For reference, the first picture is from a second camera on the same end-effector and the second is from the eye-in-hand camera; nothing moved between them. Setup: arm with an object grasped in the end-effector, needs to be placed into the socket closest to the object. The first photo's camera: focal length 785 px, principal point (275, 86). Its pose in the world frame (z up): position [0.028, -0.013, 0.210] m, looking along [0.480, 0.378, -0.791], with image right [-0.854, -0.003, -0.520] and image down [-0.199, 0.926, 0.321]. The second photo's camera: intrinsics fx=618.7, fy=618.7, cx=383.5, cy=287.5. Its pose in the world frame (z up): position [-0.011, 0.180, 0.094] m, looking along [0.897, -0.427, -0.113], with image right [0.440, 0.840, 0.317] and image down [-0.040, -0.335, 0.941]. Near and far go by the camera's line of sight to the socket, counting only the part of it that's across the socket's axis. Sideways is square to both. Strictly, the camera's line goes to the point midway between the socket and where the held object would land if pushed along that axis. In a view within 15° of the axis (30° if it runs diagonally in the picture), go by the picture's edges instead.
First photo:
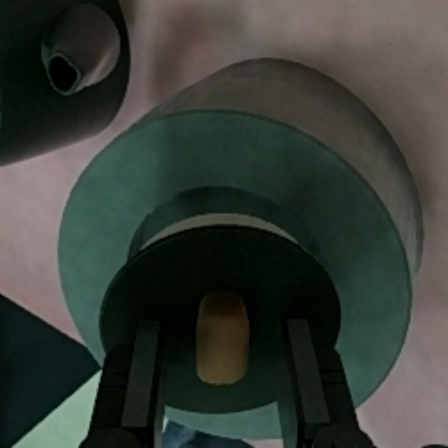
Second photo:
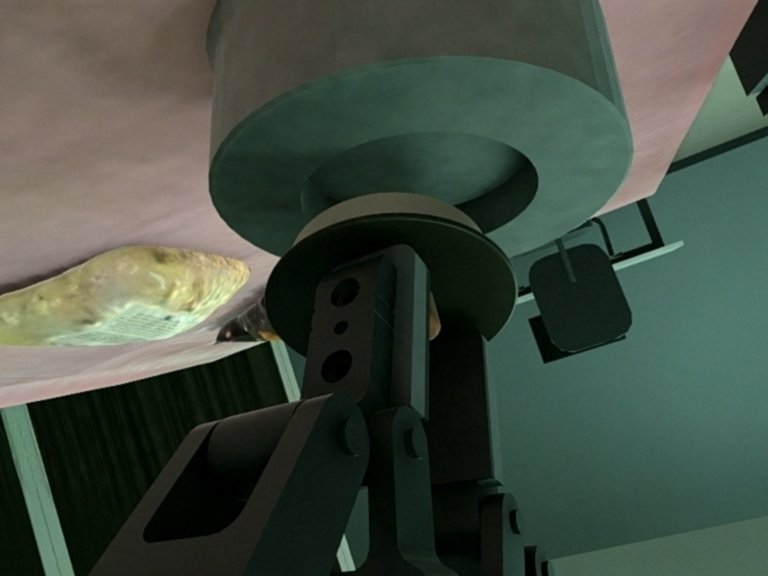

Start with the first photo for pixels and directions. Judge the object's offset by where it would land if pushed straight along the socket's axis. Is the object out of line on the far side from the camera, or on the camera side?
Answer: On the camera side, 8.9 mm.

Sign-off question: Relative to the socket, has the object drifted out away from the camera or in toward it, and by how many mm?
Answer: In toward the camera, 8.9 mm

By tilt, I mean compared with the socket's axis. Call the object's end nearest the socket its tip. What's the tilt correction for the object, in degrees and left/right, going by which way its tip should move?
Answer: 19° right

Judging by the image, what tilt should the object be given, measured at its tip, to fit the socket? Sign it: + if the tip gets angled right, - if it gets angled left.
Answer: 19°

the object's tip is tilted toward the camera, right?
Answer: yes

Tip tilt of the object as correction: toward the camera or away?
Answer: As correction, the tip should be tilted 2° away from the camera.
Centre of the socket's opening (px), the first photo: (226, 284)
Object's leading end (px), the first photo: (220, 290)
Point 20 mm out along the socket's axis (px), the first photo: (206, 322)
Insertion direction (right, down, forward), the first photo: [0.21, -0.26, 0.94]
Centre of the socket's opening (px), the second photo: (418, 200)
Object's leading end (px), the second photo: (389, 266)
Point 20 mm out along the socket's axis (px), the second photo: (424, 271)
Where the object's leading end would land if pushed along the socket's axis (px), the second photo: (385, 205)
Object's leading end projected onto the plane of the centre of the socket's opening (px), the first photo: (237, 259)

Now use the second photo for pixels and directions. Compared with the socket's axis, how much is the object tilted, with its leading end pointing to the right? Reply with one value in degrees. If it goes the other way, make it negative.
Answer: -1

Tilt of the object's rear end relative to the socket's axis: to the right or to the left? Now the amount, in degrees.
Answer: 1° right
